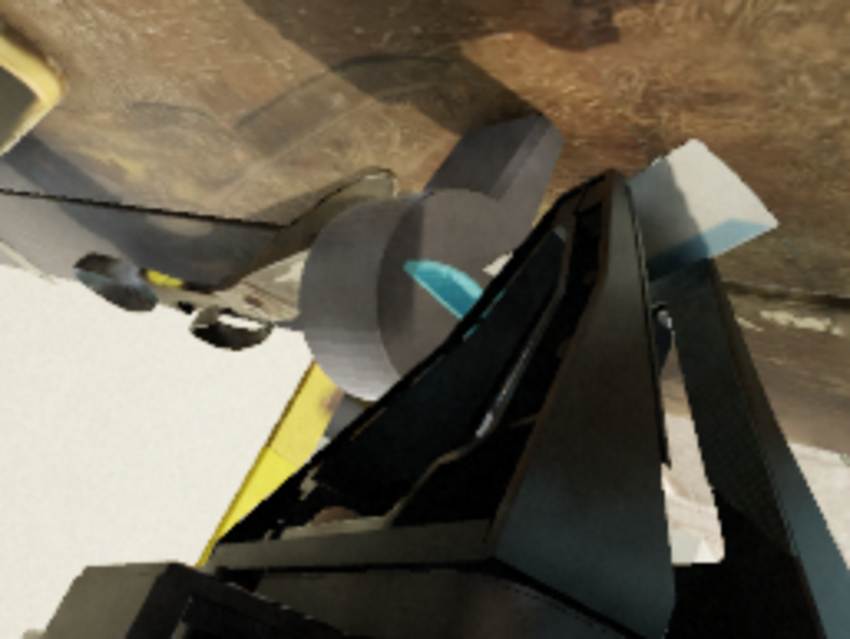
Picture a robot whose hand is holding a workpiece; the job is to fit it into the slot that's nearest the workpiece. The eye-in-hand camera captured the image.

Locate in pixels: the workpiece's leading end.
(525, 297)
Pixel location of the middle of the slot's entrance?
(467, 300)
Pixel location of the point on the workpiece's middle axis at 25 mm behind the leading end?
(618, 245)
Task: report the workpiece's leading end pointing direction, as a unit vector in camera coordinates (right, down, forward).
[-0.65, 0.37, 0.66]
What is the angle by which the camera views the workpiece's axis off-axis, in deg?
50°
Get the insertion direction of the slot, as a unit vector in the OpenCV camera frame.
[-0.70, 0.00, 0.71]
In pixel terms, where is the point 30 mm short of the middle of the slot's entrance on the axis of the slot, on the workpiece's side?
(583, 299)
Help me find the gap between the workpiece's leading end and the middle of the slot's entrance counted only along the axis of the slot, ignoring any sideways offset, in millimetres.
7.8 mm
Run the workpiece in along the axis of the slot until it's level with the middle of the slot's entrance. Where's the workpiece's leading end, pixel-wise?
(498, 297)
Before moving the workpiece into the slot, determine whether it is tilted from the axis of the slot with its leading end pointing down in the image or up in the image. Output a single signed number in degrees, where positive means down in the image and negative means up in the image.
21
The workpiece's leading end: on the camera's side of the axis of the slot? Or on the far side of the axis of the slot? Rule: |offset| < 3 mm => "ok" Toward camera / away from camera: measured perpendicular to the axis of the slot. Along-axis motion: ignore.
far side
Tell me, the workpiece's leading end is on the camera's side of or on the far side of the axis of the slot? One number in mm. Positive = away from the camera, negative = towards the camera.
8.7
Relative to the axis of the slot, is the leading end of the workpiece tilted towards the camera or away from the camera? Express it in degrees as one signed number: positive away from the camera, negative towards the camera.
0
